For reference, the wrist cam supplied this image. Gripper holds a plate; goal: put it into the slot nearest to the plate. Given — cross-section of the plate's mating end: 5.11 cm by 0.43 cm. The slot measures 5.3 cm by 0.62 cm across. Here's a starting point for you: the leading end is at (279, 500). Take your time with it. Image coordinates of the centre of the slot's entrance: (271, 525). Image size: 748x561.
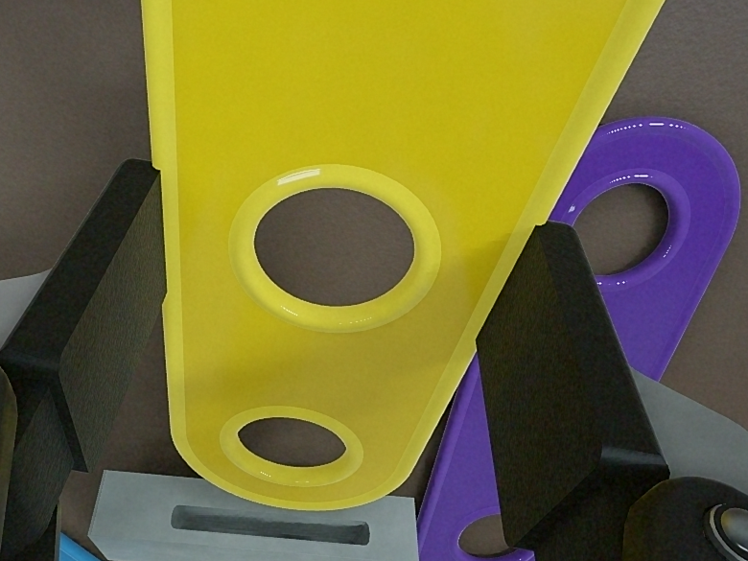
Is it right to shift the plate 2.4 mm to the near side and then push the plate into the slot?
No. Tilt the plate's back end 9.8° to the near side, pivoting on its leading end. Twist it 4.8° counterclockwise, as seen from its back end. Then make that move, and guide it straight in.
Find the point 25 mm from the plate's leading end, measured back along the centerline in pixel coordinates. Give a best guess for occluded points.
(290, 447)
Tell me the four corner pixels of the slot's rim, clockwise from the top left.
(173, 504), (369, 521), (370, 546), (169, 528)
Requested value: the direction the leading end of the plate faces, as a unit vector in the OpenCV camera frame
[-0.10, 0.70, 0.71]
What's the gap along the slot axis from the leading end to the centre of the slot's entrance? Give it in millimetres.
Unclear from nearly end-on: roughly 2 to 19 mm. A side view would help.
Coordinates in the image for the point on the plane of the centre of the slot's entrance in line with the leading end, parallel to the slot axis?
(275, 516)
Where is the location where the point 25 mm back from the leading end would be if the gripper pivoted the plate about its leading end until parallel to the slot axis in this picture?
(288, 465)
